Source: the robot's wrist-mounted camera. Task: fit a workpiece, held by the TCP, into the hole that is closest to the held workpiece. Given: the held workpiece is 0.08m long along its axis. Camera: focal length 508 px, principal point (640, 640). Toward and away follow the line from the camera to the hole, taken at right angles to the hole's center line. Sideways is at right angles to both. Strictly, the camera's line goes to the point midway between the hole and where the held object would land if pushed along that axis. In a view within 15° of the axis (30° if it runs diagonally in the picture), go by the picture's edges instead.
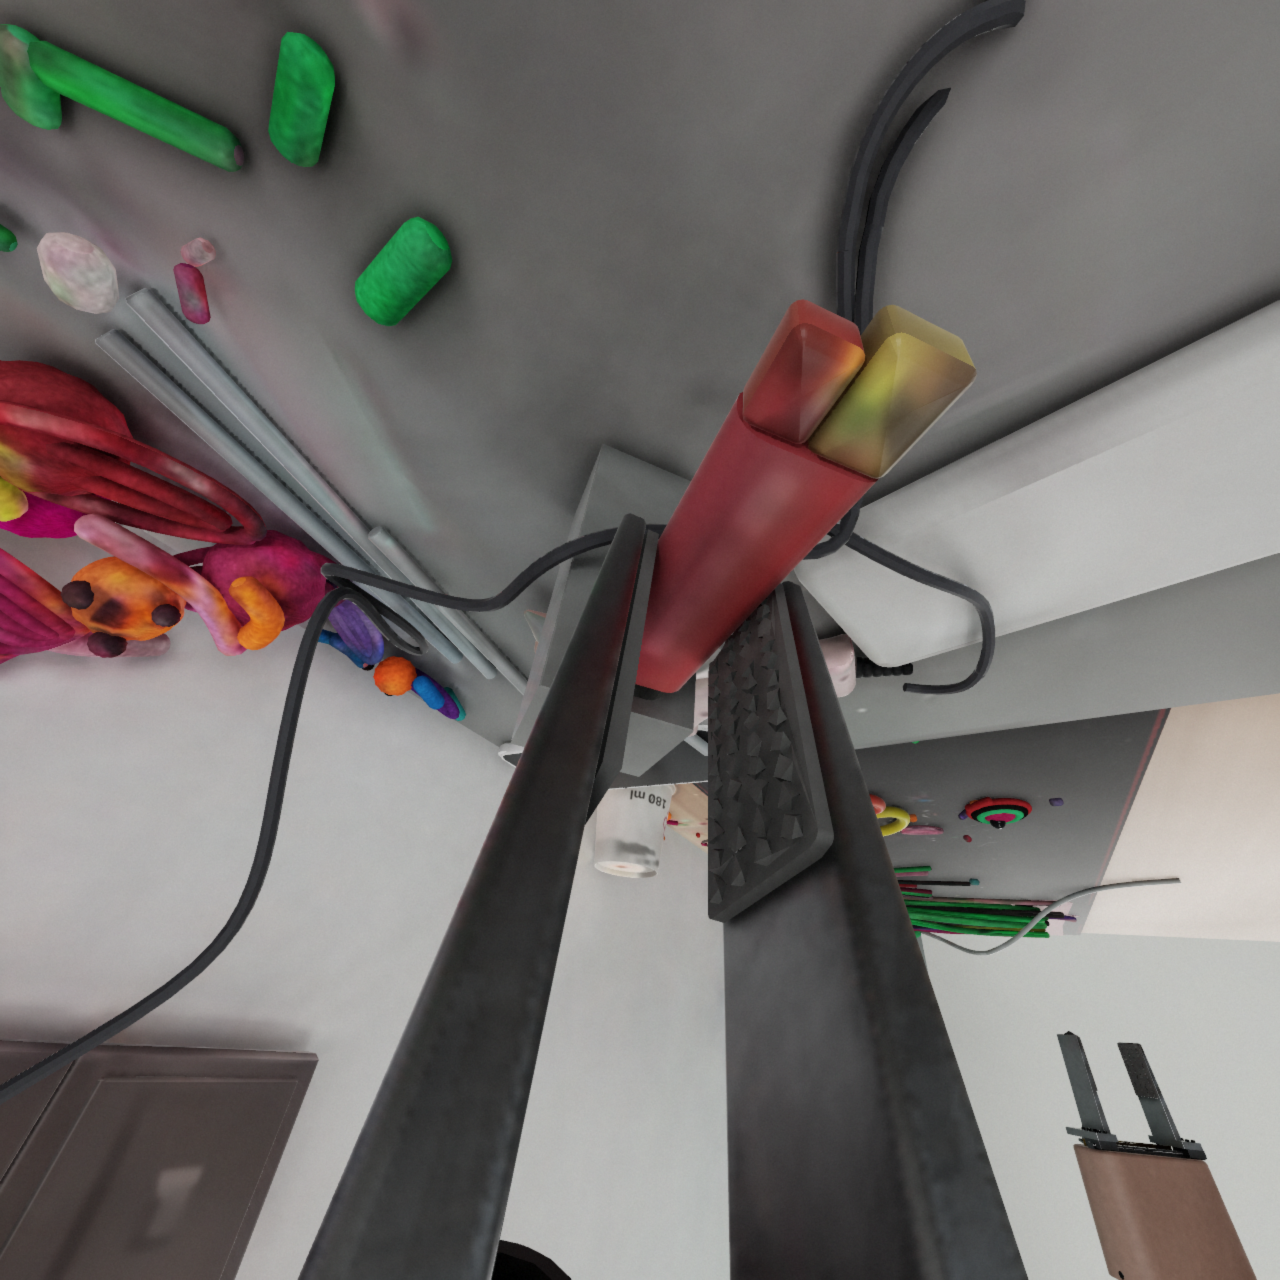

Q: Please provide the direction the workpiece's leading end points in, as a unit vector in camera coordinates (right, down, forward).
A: [-0.33, 0.49, 0.80]
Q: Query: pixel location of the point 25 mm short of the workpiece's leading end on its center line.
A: (684, 607)
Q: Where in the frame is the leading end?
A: (640, 666)
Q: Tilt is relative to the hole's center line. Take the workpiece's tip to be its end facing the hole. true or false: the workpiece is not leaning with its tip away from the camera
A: false
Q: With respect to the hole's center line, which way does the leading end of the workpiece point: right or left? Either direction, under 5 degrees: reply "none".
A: none
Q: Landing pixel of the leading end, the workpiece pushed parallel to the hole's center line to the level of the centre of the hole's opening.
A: (633, 675)
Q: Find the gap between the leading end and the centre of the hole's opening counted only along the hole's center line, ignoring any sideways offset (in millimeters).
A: 5
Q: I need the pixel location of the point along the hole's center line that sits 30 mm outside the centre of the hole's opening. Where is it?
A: (676, 592)
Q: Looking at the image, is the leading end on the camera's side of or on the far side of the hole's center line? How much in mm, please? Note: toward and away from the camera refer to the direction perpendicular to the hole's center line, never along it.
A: 0 mm
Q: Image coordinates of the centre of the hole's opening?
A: (622, 667)
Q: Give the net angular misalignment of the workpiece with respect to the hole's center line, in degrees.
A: 3.6
